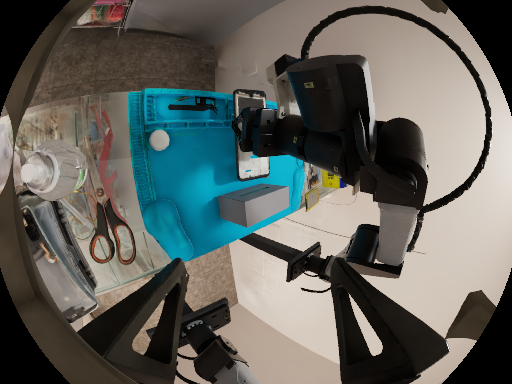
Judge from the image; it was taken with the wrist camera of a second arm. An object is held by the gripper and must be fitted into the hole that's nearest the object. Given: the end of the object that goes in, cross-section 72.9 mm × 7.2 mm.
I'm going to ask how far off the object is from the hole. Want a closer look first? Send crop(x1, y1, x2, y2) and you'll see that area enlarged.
crop(170, 60, 320, 210)
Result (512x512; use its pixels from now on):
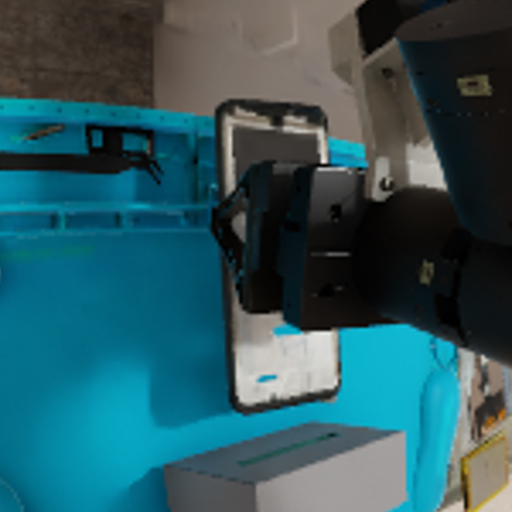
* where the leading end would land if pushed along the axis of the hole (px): [292, 451]
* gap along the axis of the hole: 25.3 mm
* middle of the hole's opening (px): [292, 447]
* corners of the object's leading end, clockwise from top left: [235, 415], [329, 396], [337, 397], [243, 417]
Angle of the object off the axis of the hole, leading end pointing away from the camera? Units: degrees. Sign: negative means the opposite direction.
0.6
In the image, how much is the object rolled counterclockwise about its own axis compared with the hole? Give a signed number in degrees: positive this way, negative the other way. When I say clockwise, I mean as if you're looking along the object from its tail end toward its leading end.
-9.8
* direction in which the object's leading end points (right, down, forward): [0.07, 0.97, 0.25]
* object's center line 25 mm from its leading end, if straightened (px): [285, 360]
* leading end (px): [289, 406]
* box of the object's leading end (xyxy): [235, 396, 337, 417]
